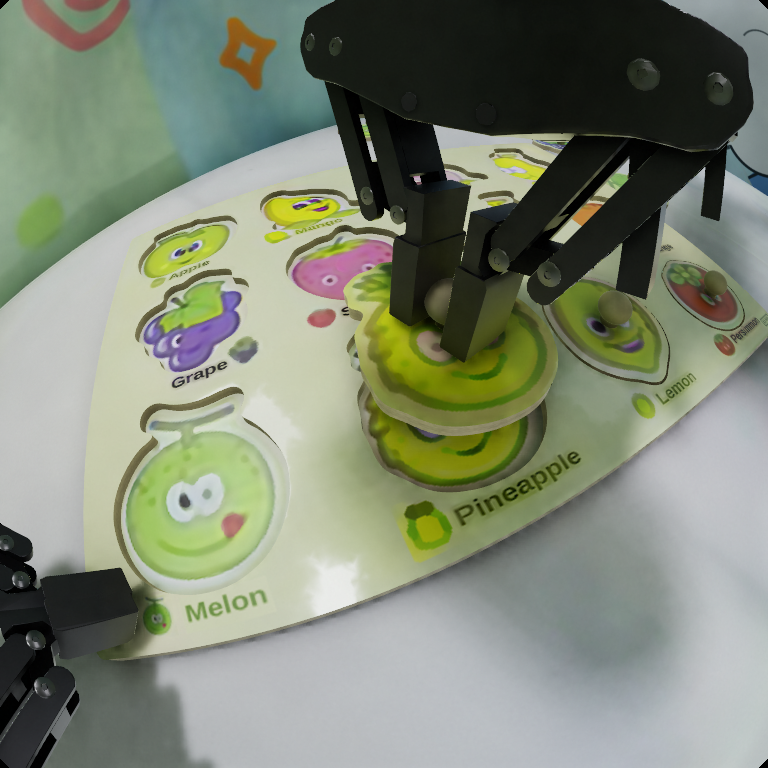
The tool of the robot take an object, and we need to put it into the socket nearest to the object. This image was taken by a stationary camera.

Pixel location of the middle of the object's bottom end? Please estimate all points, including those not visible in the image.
(443, 330)
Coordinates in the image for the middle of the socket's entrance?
(442, 382)
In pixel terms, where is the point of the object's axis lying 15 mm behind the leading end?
(446, 285)
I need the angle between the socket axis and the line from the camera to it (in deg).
37°
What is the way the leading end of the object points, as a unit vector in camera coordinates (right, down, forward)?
[0.06, 0.61, 0.79]
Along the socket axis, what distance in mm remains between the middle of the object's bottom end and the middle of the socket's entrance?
12.9 mm
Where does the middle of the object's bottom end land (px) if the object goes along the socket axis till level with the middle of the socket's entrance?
(440, 362)
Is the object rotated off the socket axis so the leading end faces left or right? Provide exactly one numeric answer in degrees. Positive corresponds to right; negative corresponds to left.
0
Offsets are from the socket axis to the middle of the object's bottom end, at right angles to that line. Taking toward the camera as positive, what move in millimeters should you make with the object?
7.2 mm
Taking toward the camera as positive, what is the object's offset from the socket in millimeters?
-7.2 mm
